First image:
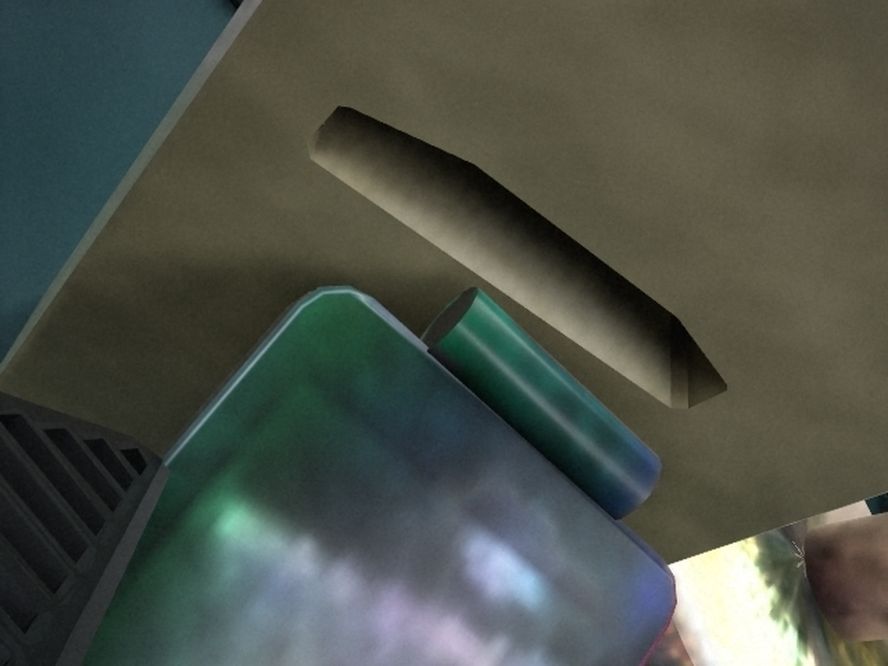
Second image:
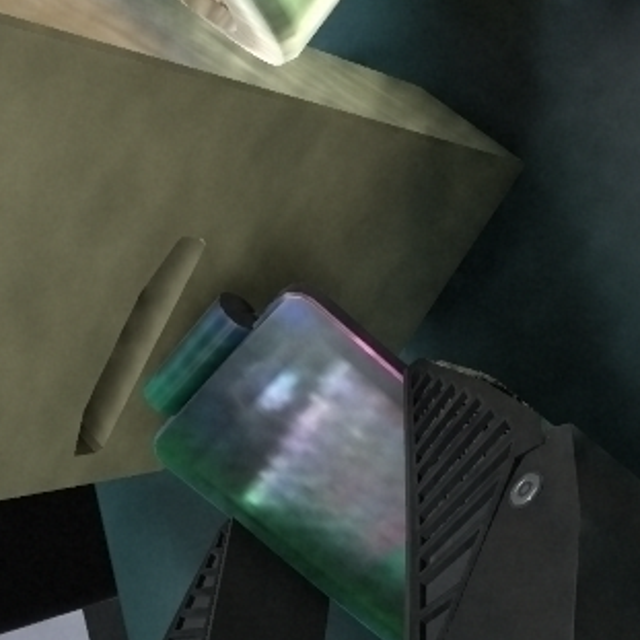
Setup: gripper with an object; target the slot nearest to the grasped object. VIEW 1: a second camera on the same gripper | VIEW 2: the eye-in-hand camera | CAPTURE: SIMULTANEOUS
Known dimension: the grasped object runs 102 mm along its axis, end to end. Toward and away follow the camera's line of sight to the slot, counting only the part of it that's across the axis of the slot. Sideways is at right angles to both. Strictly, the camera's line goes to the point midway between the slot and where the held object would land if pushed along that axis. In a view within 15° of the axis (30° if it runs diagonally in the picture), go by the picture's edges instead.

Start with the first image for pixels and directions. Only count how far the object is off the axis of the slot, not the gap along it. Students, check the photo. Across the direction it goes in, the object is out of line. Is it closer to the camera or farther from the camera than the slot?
Farther

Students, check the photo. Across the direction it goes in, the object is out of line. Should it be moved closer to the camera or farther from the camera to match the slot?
Closer

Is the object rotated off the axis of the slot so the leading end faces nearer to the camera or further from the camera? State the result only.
nearer

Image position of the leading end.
(565, 372)

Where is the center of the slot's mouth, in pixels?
(544, 272)

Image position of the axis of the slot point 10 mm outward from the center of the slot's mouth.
(535, 349)

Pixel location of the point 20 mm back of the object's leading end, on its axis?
(446, 534)

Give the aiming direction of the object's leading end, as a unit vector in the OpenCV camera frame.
[0.60, -0.76, 0.26]

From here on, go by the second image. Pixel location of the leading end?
(181, 341)

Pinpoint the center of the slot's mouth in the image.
(131, 353)

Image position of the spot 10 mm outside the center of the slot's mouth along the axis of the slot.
(162, 387)

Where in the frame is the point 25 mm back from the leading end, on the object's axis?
(283, 425)

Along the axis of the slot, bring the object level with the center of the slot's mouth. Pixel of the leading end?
(162, 321)

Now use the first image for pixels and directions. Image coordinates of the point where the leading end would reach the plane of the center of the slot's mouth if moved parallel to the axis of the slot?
(569, 328)

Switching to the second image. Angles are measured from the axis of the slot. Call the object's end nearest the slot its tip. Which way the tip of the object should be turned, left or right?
It should be turned to the right.

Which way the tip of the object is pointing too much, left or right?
It points too much to the left.

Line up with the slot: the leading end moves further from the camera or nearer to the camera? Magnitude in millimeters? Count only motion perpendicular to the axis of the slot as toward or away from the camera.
0.6 mm further
